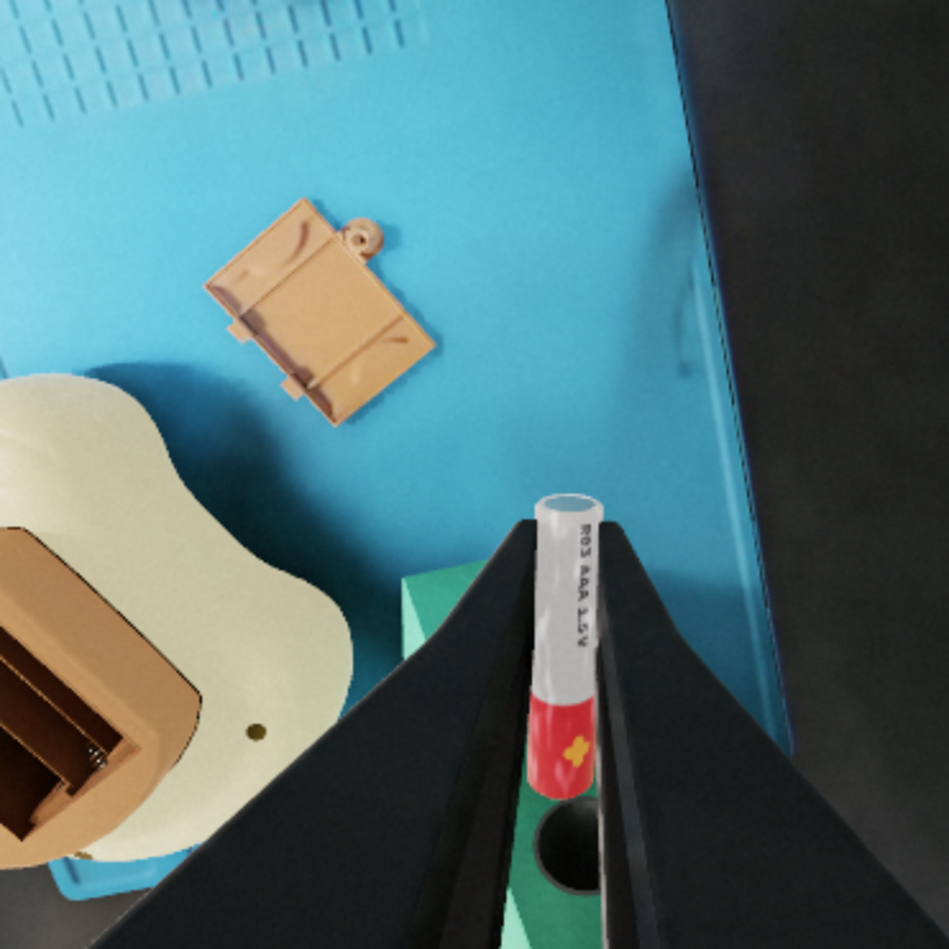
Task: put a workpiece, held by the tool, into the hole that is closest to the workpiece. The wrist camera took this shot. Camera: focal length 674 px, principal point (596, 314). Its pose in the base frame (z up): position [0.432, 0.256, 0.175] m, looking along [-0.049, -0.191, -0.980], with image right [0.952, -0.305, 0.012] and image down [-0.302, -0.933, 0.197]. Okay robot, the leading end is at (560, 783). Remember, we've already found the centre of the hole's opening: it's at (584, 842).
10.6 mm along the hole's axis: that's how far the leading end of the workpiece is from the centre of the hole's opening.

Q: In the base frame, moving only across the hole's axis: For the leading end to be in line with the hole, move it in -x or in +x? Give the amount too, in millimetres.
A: +x, 3.9 mm
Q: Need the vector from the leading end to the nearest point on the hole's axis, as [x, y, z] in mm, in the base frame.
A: [3.9, -1.4, 0.3]
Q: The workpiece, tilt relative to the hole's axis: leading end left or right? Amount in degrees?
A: Right, 0.4°
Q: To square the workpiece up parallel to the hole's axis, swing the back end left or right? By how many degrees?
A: Right, 0.4°
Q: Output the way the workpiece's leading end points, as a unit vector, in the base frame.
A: [-0.33, -0.93, 0.18]
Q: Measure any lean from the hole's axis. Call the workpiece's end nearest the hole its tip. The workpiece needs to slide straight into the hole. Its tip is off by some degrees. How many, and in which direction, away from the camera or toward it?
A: 10.1 degrees, toward the camera.
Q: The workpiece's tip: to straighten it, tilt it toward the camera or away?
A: Away, by 10.1°.
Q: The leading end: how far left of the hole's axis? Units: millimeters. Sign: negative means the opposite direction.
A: 4.2
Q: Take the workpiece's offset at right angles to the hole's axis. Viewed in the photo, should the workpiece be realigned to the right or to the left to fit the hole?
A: Right
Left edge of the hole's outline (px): (538, 841)
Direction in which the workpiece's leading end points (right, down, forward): [-0.03, 1.00, 0.02]
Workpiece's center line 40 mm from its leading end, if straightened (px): (568, 549)
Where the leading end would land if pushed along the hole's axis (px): (558, 840)
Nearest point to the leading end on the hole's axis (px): (587, 786)
